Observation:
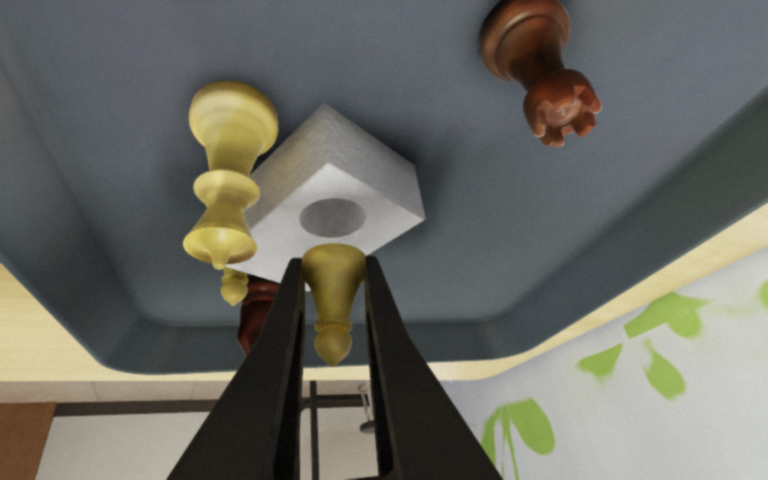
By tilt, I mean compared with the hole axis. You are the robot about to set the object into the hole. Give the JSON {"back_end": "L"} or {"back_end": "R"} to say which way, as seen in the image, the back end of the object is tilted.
{"back_end": "L"}

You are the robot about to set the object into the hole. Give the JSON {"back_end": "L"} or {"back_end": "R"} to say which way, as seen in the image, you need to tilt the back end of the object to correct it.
{"back_end": "R"}

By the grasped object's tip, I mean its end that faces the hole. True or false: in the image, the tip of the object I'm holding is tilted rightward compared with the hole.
True
